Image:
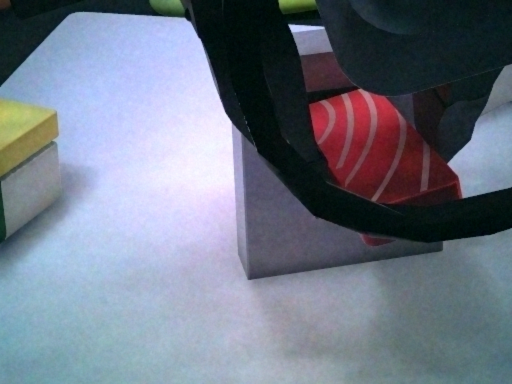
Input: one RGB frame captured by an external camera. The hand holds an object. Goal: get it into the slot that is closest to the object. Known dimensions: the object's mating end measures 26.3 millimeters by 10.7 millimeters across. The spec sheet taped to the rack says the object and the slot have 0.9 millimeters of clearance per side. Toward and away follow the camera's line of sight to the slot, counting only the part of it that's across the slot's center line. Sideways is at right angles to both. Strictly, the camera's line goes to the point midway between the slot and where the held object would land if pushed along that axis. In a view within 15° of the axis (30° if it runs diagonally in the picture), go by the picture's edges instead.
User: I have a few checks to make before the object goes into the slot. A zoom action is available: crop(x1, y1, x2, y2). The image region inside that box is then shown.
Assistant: crop(190, 70, 440, 320)
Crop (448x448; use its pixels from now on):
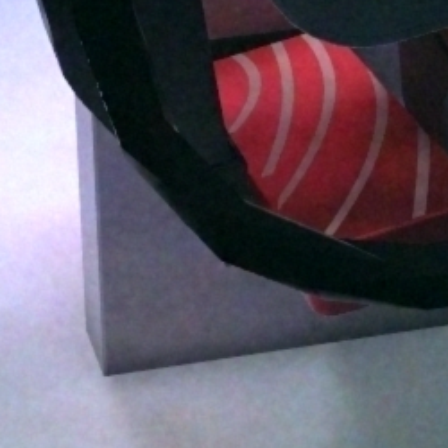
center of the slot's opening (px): [255, 68]
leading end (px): [259, 77]
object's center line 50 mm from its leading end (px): [349, 191]
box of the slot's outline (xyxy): [171, 23, 337, 113]
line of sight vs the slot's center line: 30.2°
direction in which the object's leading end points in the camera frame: [-0.20, -0.38, 0.90]
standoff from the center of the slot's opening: 2.4 mm
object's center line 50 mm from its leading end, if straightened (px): [349, 226]
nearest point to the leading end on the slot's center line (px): [259, 74]
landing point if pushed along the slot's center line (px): [255, 71]
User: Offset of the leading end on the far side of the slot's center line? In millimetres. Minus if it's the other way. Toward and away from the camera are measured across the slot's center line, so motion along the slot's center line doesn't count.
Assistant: 0.5
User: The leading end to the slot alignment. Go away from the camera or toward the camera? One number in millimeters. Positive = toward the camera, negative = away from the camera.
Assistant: 0.5
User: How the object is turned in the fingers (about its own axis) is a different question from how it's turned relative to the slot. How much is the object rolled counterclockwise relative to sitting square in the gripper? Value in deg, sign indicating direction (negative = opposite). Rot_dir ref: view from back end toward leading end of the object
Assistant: -0.8
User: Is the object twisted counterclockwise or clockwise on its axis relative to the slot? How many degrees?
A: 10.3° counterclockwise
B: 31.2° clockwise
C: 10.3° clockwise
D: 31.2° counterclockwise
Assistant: A
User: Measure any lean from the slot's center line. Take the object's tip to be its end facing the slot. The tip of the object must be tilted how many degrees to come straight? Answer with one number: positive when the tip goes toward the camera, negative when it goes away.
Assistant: +5.8°
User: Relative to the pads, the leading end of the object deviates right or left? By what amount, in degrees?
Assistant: left, 0.5°
